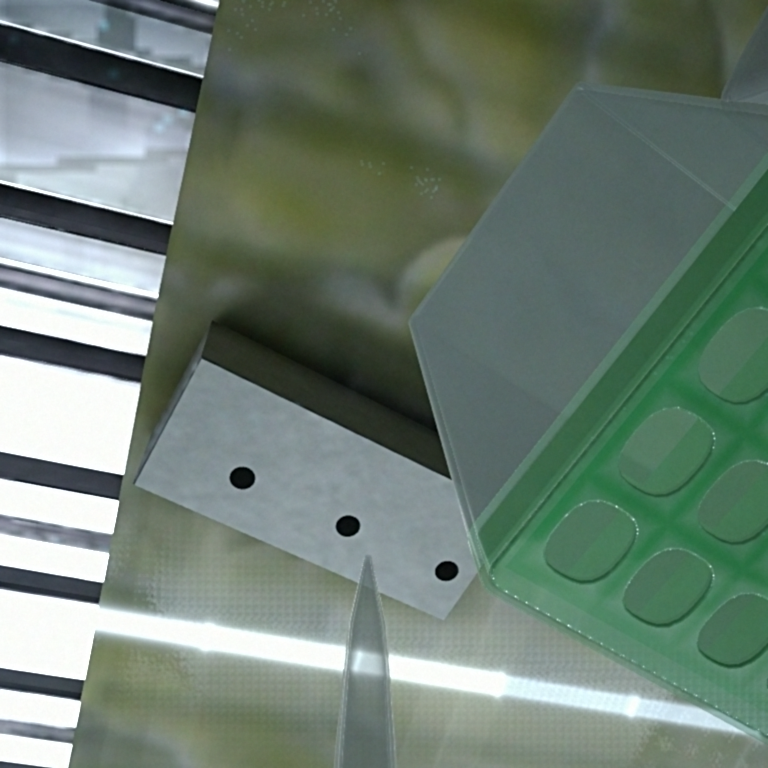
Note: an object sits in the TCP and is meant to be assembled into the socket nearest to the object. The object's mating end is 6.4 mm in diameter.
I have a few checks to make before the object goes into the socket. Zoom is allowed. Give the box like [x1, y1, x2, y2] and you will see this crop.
[280, 440, 490, 650]
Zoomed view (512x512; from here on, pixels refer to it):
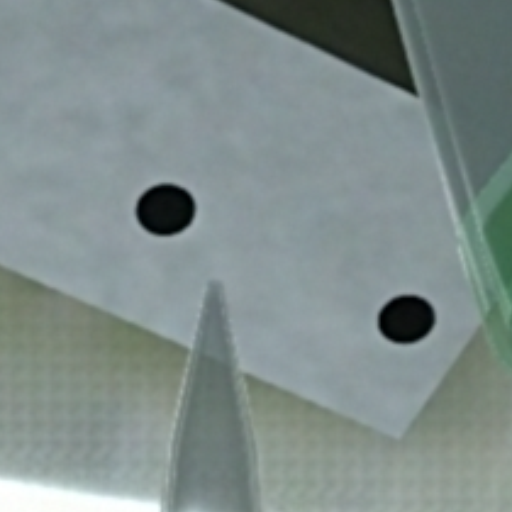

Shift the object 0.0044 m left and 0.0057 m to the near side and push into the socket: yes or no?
No. That move goes the wrong way. Tilt the object's tail end 3.4° right and 8.6° to the far side, pivoting on its leading end. Shift the object 0.0044 m left and 0.0057 m to the far side. Then push it straight in.

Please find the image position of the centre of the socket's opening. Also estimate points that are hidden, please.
(165, 210)

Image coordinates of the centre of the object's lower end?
(214, 288)

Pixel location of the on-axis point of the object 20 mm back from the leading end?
(213, 378)

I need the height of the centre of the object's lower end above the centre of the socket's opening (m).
0.0259

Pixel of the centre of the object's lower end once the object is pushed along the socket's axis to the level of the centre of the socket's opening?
(199, 163)

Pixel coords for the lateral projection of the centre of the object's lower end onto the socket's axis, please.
(177, 338)

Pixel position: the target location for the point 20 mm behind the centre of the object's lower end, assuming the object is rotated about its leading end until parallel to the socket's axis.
(228, 404)
